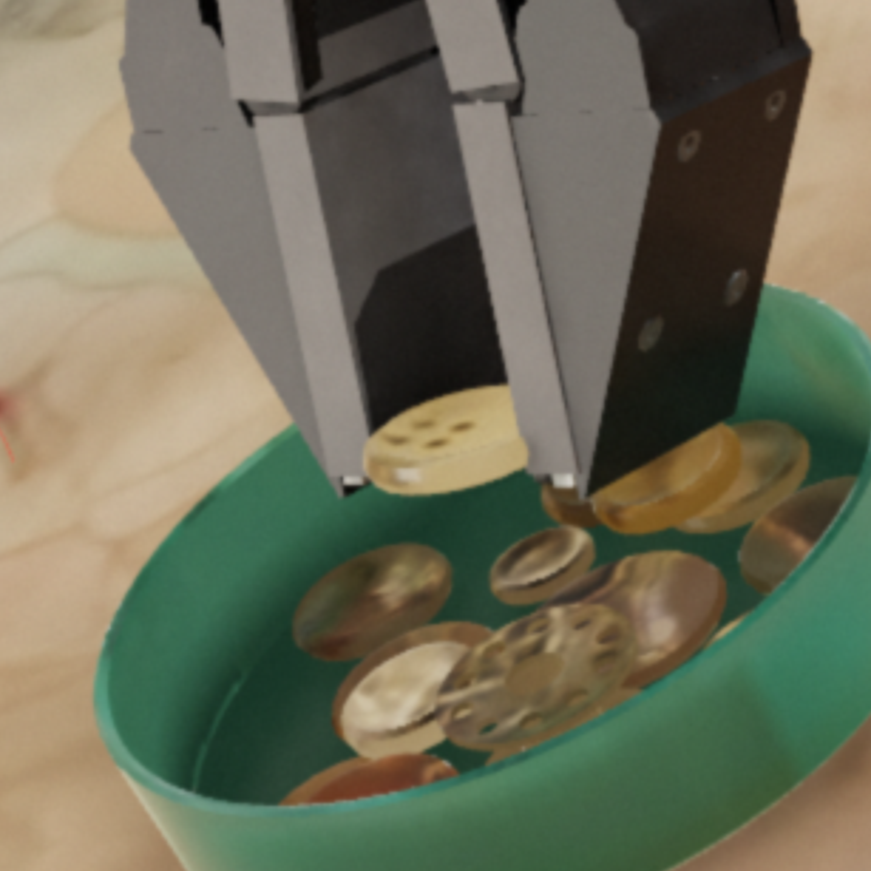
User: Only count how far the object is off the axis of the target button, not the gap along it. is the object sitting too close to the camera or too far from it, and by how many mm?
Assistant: too close to the camera, 6.8 mm

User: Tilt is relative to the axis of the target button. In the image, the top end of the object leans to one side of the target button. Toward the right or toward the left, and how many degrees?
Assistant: Toward the right, 9°

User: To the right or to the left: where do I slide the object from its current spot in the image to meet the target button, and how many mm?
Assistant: To the right, 6.0 mm

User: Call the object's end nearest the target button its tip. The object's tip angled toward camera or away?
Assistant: toward

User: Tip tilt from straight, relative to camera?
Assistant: 8° toward the camera.

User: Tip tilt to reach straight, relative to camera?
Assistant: 8° away from the camera.
